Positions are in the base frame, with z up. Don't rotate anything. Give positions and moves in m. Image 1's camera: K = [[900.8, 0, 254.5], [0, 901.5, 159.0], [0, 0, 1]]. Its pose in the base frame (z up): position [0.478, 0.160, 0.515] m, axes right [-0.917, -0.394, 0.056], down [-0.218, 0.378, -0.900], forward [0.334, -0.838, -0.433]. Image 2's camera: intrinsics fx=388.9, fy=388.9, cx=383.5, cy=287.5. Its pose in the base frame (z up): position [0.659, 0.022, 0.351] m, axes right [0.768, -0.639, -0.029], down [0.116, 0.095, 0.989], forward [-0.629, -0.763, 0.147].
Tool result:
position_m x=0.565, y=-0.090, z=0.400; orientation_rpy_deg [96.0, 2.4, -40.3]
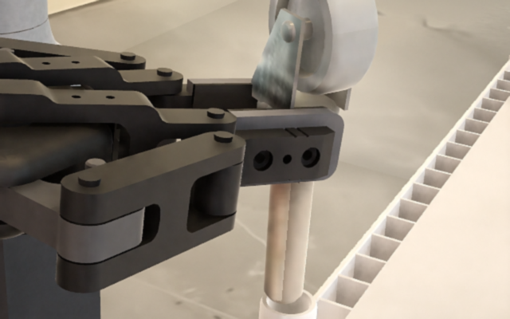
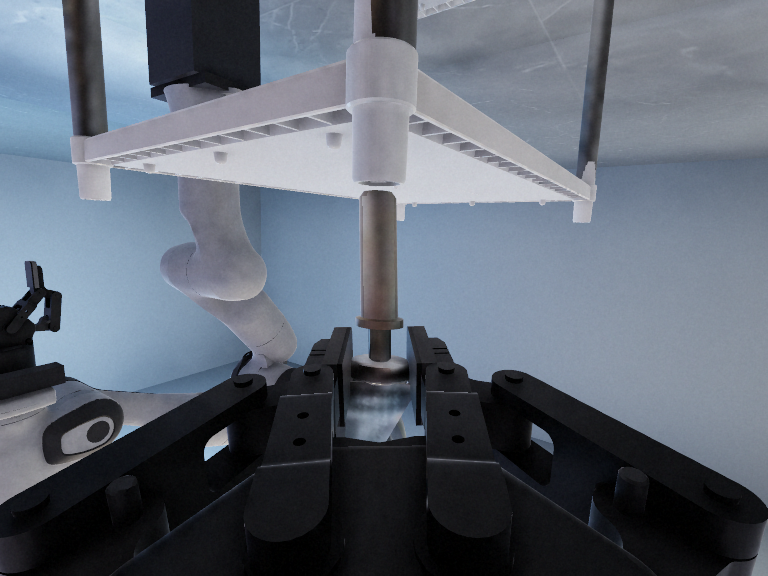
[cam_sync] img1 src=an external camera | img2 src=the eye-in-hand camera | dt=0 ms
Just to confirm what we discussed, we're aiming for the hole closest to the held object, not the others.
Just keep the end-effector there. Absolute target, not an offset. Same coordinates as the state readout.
x=0.565, y=-0.090, z=0.400
